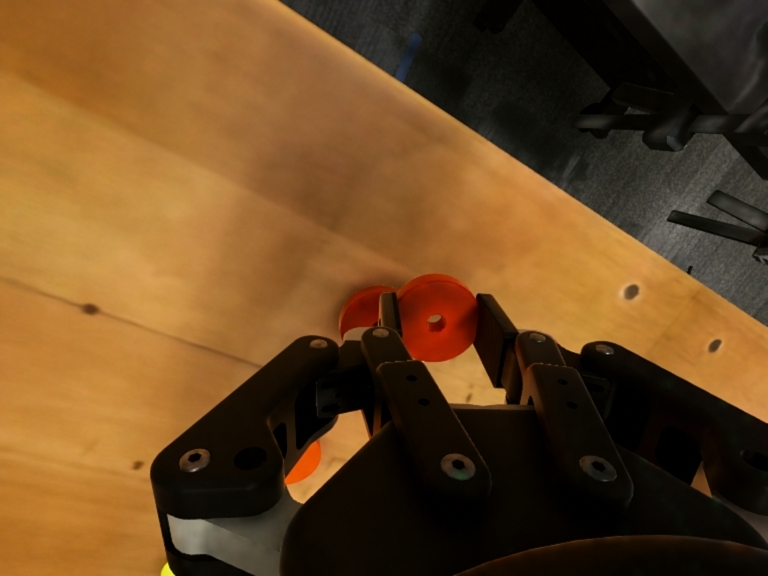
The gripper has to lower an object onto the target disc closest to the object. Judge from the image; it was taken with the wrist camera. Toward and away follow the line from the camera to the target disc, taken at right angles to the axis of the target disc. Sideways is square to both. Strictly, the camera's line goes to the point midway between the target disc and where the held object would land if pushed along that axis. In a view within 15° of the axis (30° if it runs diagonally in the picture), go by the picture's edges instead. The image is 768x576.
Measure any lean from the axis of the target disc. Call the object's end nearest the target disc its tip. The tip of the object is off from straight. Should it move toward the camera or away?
toward
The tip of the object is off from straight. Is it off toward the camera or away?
away
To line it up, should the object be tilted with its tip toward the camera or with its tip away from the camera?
Tilt it 5° with its tip toward the camera.
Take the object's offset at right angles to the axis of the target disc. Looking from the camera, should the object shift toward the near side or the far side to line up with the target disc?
Far side
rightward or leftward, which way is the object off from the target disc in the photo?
rightward
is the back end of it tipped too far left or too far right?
left
